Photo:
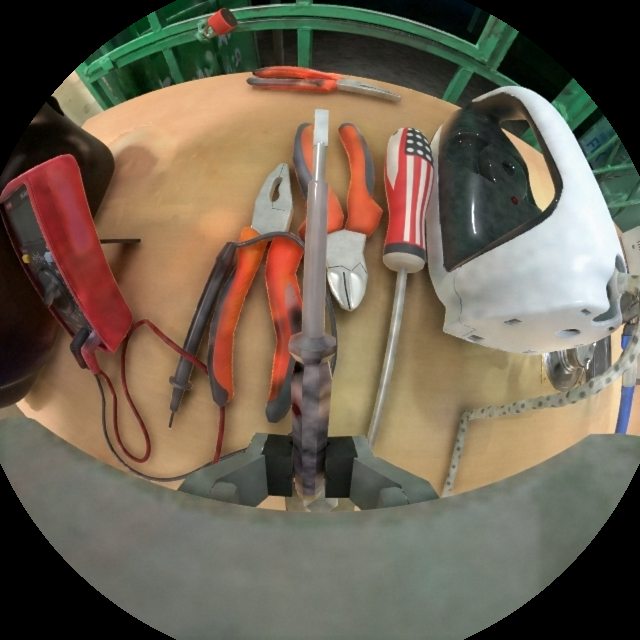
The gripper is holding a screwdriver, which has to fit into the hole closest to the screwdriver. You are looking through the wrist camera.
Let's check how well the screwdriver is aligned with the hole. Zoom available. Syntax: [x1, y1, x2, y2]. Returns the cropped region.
[250, 410, 370, 530]
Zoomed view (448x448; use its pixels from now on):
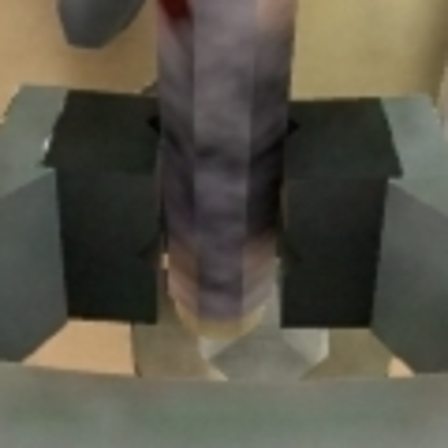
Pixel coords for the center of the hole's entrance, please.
[263, 332]
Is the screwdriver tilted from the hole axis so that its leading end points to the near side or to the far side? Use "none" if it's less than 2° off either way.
none
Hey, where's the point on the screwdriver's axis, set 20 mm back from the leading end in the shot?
[222, 214]
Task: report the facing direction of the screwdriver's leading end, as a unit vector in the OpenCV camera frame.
[-0.04, 0.95, 0.32]
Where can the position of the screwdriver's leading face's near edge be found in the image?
[218, 343]
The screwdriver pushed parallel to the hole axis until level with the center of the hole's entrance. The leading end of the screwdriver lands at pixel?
[220, 349]
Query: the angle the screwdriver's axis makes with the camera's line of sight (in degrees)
30
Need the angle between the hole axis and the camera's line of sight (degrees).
30
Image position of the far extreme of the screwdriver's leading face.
[222, 274]
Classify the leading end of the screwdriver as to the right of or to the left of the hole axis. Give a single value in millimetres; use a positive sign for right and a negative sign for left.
-5.2
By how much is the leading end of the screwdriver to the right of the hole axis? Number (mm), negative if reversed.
-5.2
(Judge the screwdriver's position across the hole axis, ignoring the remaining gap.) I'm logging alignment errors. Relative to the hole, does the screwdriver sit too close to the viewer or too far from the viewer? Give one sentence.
It sits too close to the viewer.
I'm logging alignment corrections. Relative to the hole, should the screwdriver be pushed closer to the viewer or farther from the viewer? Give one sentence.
It should be pushed farther from the viewer.
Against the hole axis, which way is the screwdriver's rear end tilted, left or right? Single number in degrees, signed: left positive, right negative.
-1
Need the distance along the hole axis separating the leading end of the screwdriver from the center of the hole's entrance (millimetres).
10.7
